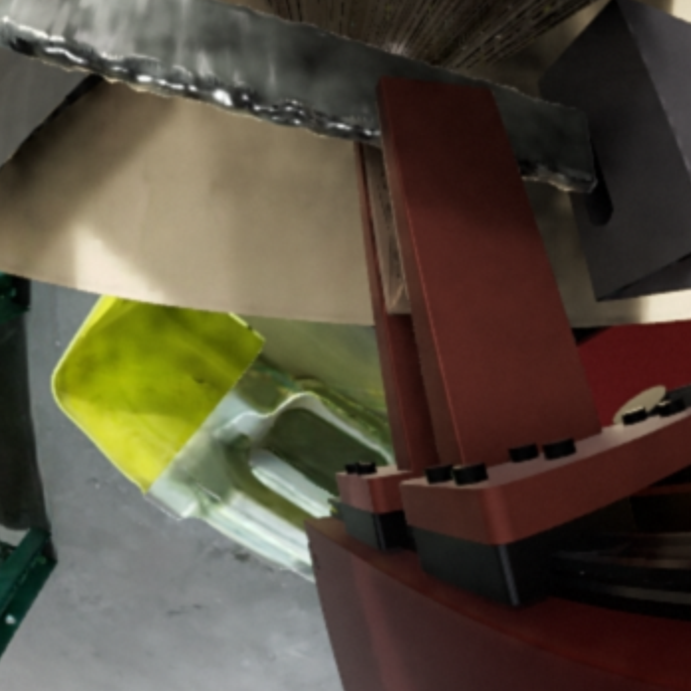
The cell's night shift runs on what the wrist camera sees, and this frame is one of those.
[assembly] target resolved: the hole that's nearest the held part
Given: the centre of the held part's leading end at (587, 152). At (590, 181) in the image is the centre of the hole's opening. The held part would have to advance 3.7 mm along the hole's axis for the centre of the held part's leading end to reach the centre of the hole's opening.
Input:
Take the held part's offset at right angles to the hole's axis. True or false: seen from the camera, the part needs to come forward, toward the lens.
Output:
False
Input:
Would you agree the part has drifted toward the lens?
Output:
Yes
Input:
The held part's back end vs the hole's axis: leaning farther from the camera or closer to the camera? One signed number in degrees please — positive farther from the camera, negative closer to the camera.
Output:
6
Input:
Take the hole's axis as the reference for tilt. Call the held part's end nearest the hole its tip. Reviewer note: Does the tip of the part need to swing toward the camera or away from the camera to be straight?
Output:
The tip needs to swing 6° away from the camera.
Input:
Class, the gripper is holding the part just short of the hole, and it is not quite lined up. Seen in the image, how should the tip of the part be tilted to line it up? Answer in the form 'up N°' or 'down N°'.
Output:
up 8°
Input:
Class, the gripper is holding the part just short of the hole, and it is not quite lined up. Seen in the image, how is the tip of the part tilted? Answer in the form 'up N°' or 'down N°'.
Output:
down 8°
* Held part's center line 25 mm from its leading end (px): (494, 126)
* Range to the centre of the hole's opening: 13.0 cm
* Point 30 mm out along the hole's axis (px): (483, 172)
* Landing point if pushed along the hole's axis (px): (599, 153)
